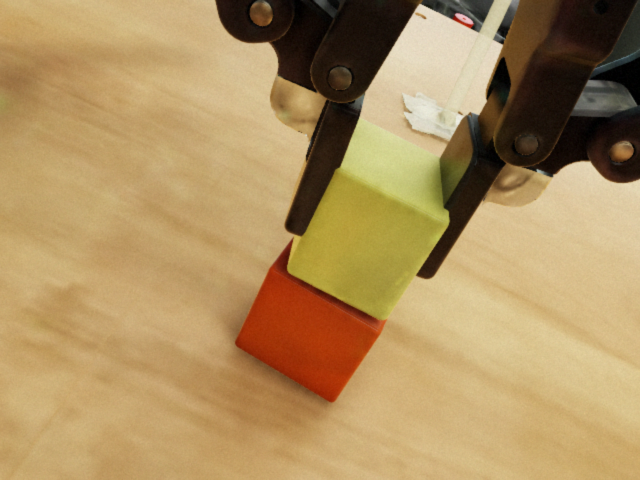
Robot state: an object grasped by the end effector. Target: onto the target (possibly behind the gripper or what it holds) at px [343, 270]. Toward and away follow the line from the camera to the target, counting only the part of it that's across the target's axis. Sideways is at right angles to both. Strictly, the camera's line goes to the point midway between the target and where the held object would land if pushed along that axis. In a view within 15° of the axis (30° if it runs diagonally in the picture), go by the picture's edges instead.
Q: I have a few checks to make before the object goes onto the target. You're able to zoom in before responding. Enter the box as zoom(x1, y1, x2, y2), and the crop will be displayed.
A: zoom(230, 110, 470, 350)
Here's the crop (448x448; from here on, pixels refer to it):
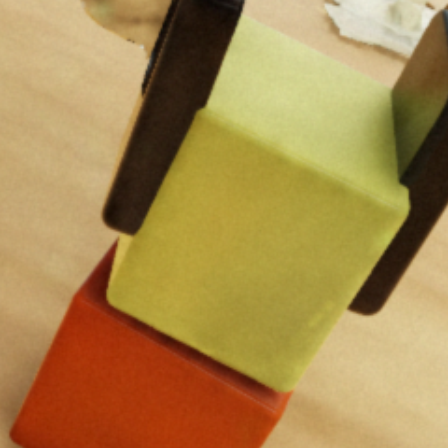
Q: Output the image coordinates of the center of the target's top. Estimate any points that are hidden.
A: (211, 299)
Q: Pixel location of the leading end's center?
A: (205, 285)
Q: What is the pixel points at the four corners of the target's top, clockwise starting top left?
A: (149, 195), (335, 304), (282, 419), (71, 294)
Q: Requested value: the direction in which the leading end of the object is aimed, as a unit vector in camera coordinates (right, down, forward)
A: [-0.35, 0.72, 0.60]
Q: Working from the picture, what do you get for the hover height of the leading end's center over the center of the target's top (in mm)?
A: 1 mm
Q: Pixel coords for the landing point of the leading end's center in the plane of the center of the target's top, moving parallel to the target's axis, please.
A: (201, 292)
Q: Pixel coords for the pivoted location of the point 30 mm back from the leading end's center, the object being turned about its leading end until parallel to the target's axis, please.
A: (294, 126)
